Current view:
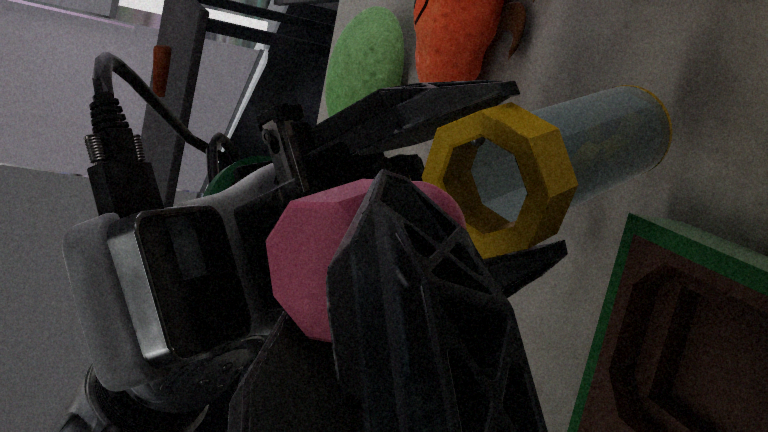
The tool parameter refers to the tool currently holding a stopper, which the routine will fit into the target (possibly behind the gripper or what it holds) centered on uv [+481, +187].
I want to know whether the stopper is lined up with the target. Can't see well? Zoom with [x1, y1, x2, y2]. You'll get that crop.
[200, 0, 560, 360]
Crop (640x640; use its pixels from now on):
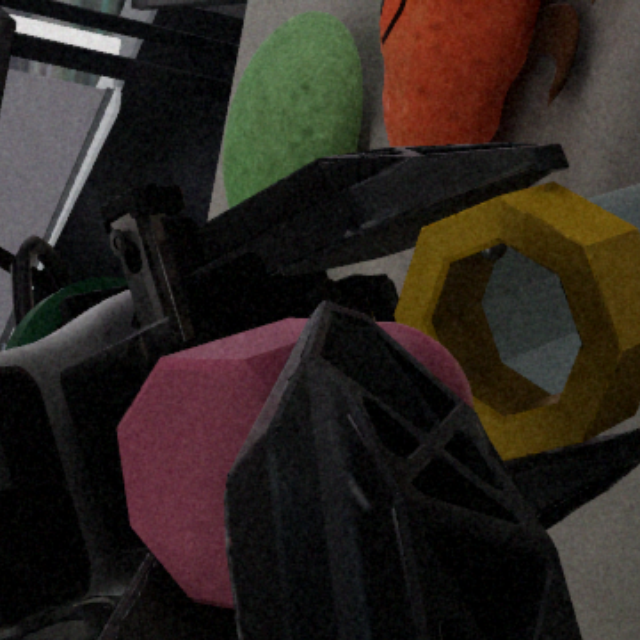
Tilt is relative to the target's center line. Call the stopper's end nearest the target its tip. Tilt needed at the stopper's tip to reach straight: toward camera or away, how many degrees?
Toward, 6°
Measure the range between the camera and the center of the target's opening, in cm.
19.7 cm
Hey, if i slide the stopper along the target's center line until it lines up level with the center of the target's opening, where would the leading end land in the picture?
(523, 355)
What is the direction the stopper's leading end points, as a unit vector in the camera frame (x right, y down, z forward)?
[0.59, -0.22, 0.78]
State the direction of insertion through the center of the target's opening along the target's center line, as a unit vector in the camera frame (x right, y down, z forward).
[0.66, -0.25, 0.71]
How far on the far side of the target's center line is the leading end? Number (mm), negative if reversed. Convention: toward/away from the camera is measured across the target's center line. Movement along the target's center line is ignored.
-2.2
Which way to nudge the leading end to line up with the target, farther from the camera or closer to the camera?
farther
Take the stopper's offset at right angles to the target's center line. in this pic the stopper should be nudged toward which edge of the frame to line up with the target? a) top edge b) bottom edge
a
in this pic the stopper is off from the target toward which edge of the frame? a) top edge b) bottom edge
b
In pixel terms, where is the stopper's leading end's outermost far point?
(351, 425)
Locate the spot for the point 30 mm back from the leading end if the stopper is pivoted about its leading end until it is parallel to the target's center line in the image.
(240, 472)
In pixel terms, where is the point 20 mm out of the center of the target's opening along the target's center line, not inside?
(411, 367)
